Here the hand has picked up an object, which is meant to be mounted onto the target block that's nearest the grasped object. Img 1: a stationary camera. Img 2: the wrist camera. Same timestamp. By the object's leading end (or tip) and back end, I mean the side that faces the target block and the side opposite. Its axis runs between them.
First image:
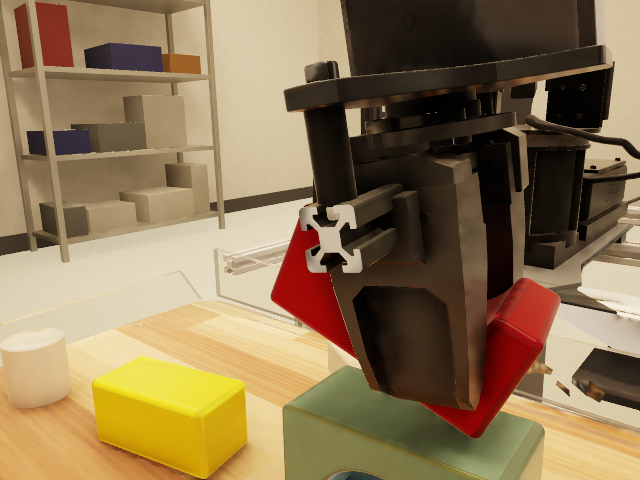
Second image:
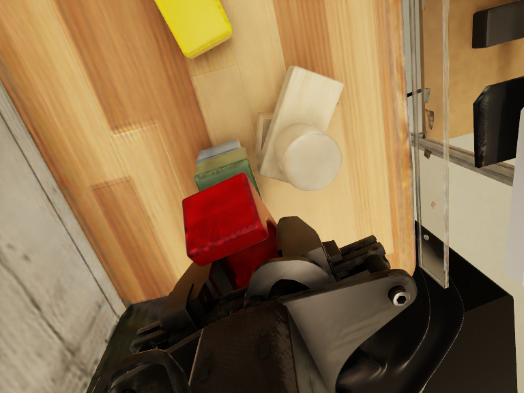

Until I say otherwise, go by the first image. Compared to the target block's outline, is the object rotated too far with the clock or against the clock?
against

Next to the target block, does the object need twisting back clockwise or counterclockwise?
clockwise

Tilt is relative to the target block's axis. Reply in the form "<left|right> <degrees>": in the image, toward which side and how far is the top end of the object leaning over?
right 22

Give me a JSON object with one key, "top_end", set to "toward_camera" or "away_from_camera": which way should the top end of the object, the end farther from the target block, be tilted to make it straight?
{"top_end": "away_from_camera"}

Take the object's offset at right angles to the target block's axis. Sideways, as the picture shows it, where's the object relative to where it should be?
Too far left

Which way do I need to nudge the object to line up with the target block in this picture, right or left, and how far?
Right, 5.2 mm

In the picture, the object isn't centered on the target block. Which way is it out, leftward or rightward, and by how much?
Leftward, 5.2 mm

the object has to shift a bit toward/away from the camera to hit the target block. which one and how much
toward, 4.7 mm
